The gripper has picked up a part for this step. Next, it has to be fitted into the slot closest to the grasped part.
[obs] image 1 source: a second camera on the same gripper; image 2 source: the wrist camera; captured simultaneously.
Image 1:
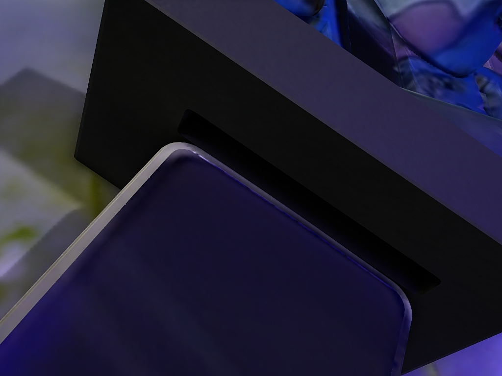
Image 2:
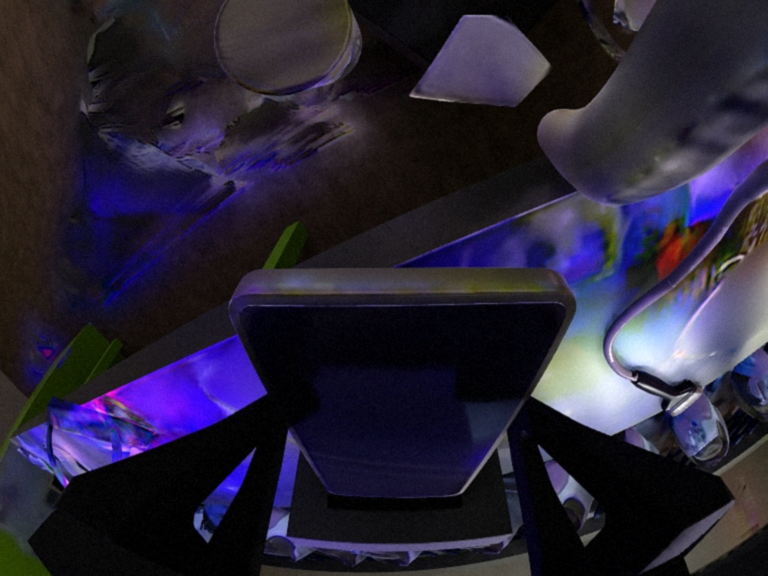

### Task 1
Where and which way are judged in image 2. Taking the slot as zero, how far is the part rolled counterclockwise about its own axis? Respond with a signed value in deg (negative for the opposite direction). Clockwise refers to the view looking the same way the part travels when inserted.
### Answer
-1
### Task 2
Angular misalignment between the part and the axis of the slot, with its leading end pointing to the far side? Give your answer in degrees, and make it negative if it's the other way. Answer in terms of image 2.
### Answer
5
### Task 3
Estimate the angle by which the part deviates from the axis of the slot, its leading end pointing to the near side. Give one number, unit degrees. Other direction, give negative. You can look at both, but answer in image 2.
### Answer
-5
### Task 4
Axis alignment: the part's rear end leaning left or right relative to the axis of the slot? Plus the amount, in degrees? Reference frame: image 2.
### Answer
0°
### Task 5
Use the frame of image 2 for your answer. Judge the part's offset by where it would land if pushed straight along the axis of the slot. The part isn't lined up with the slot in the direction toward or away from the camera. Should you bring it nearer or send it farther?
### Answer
Nearer
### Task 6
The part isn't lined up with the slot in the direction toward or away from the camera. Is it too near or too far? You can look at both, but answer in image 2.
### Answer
Too far
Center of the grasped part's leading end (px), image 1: (291, 222)
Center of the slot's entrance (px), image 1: (306, 204)
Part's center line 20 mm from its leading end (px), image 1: (264, 274)
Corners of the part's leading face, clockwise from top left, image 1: (191, 138), (406, 286), (385, 301), (180, 159)
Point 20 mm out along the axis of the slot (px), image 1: (276, 259)
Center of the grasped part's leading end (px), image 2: (395, 490)
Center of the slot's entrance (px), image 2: (394, 502)
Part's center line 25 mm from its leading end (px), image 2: (395, 479)
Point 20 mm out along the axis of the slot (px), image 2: (395, 492)
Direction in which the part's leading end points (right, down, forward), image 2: [0.01, 0.76, 0.65]
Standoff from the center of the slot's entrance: 2 mm
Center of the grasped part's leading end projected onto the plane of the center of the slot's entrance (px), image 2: (395, 491)
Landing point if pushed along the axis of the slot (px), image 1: (293, 217)
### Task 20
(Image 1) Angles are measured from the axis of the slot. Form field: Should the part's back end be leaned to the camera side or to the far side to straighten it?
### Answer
The back end should be leaned 5° to the far side.
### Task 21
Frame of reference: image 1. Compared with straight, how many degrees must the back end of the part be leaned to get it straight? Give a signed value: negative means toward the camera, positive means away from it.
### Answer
+5°
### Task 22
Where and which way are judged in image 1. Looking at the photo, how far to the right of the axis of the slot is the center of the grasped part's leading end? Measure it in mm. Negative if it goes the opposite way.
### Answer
-1
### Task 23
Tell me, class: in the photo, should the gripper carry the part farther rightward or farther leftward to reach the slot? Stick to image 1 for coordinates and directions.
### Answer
It should carry it farther rightward.
